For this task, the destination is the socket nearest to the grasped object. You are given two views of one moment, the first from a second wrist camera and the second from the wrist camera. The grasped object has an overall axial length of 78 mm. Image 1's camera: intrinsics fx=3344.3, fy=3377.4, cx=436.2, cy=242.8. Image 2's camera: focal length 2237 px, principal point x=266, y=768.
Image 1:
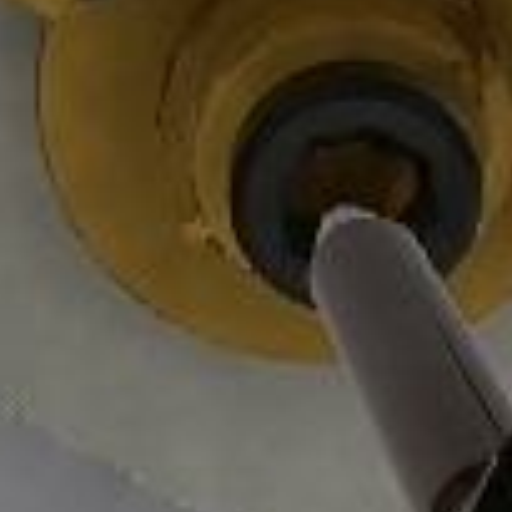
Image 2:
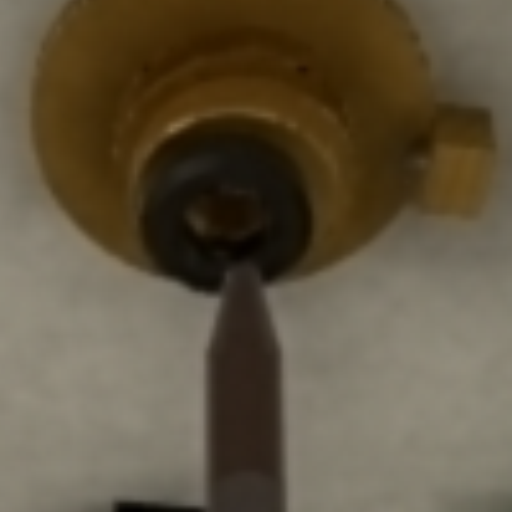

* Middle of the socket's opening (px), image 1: x=357, y=203
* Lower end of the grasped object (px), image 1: x=344, y=229
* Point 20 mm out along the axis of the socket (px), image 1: x=378, y=324
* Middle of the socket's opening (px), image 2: x=227, y=233
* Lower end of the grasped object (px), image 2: x=243, y=275
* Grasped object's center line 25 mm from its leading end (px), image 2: x=245, y=469
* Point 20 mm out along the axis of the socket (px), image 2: x=230, y=360
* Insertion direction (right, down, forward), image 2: [-0.03, -0.77, 0.64]
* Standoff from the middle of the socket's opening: 0.006 m
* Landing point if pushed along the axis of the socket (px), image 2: x=242, y=235
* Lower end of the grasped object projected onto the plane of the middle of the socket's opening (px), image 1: x=338, y=192

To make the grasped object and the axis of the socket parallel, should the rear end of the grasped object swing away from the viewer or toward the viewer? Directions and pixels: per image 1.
Away

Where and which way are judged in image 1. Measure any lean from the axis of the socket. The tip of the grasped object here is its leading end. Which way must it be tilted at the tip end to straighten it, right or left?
right

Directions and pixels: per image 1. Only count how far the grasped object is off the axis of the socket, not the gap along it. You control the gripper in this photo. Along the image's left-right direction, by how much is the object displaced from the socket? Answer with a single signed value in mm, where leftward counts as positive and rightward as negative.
+1 mm

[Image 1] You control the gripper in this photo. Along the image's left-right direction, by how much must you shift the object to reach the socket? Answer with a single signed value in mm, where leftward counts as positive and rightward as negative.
-1 mm

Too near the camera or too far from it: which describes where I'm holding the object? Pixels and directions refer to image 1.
Too near the camera.

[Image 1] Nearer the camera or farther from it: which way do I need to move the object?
Farther from it.

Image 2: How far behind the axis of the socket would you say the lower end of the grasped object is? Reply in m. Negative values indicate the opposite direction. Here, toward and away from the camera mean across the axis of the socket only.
0.000
